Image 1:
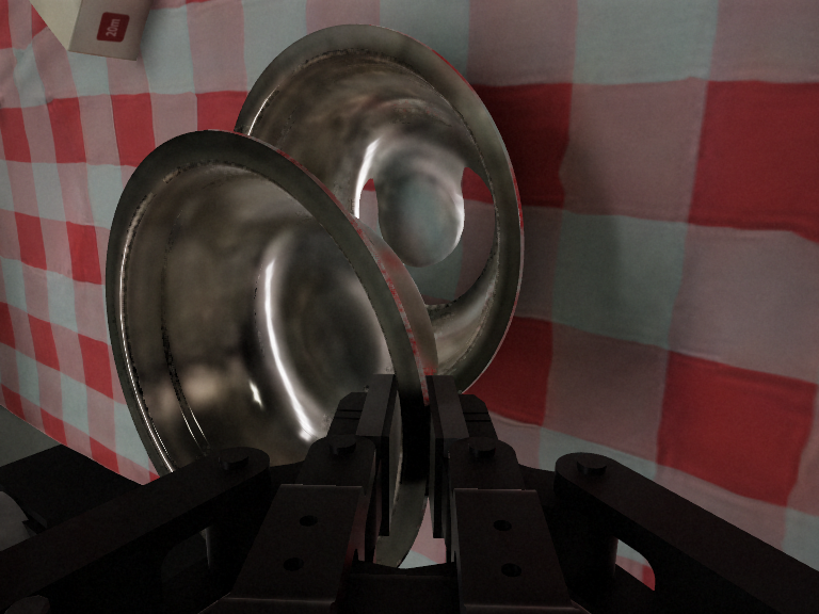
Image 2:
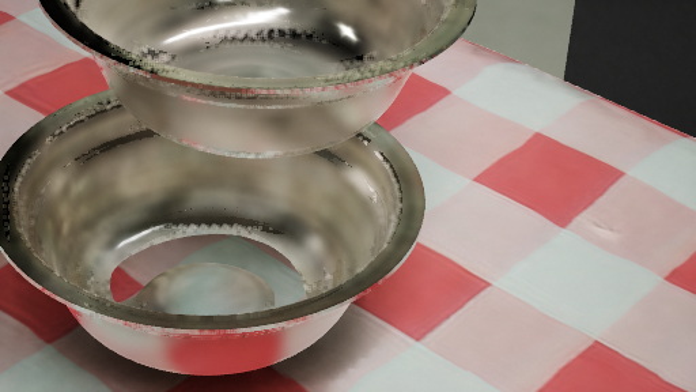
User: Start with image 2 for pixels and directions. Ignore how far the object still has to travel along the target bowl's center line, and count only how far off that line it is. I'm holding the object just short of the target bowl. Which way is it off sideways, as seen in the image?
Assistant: Right.
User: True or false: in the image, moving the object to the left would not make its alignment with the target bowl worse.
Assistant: True
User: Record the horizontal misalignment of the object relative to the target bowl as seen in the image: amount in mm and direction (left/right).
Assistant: 14 mm right
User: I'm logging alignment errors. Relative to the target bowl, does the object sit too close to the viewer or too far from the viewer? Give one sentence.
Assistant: It sits too far from the viewer.
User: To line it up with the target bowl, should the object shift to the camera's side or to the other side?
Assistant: the camera's side
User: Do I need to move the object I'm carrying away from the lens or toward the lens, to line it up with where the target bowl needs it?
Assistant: I need to move it toward the lens.
